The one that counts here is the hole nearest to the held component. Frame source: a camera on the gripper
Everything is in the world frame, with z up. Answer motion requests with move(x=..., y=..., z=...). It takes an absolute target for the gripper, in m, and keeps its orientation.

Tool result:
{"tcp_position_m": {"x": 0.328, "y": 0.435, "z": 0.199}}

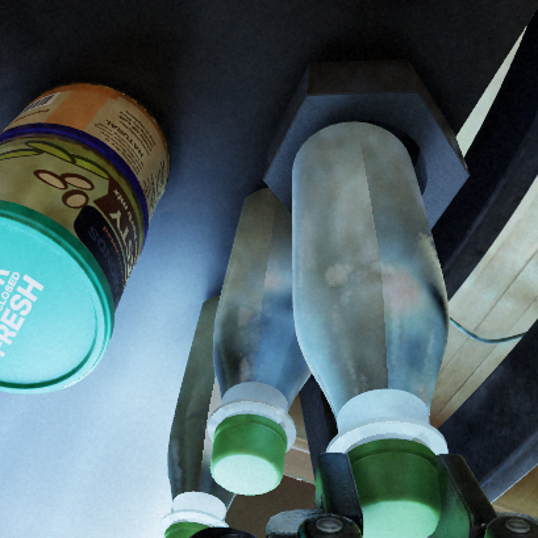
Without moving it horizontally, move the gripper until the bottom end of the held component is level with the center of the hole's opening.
move(x=0.328, y=0.435, z=0.195)

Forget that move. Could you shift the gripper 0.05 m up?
move(x=0.328, y=0.435, z=0.249)
